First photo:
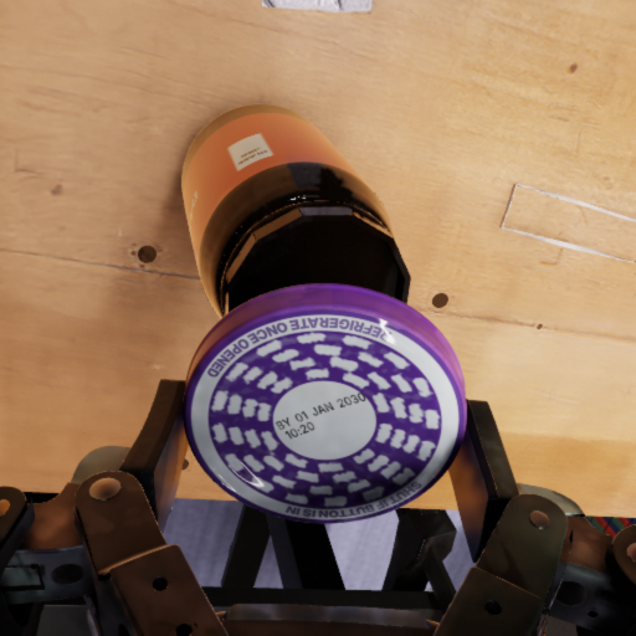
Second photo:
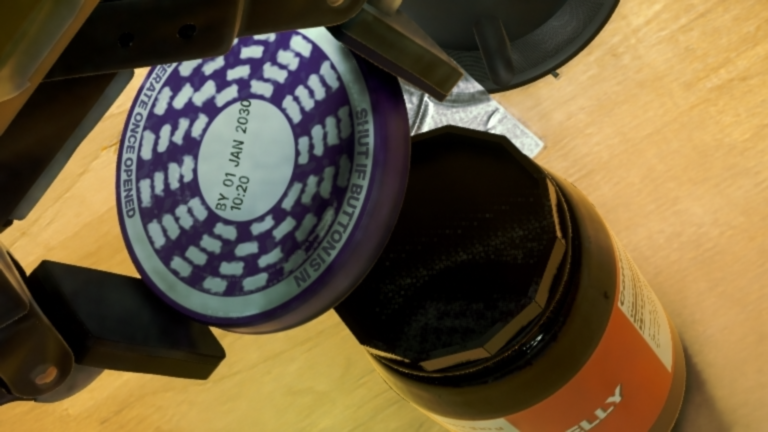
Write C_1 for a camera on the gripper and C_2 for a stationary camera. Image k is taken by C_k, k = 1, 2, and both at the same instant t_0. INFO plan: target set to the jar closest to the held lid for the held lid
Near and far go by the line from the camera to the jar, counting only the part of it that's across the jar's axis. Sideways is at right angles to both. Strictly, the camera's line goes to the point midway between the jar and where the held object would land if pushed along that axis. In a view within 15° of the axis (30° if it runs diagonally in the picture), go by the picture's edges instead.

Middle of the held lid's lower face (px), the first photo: [324, 402]
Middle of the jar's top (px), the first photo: [321, 302]
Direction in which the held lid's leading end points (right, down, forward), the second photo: [0.52, 0.16, 0.84]
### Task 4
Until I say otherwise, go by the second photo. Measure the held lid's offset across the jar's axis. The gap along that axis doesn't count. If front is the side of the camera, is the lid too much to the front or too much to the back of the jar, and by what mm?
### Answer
Too much to the back, 5 mm.
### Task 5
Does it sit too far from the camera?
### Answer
Yes.
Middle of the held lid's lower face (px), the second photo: [266, 166]
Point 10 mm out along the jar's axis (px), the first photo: [328, 317]
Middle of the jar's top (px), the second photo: [434, 239]
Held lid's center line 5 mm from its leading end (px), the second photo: [251, 161]
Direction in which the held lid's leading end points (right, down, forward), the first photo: [0.02, -0.54, 0.84]
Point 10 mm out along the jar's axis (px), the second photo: [418, 223]
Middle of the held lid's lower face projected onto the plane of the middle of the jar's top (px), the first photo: [280, 293]
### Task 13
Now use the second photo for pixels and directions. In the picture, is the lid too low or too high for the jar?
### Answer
It's too low in the picture.
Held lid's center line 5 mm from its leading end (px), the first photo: [324, 416]
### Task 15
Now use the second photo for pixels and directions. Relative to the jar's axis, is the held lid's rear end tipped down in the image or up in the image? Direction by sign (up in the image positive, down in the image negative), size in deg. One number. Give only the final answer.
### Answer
-14
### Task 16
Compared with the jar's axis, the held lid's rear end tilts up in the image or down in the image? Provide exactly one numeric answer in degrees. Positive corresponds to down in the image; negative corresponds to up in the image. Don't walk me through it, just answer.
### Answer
14
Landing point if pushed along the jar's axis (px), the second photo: [383, 266]
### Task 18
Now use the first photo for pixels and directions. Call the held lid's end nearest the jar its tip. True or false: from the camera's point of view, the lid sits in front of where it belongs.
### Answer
True
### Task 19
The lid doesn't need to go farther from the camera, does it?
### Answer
Yes, it does.
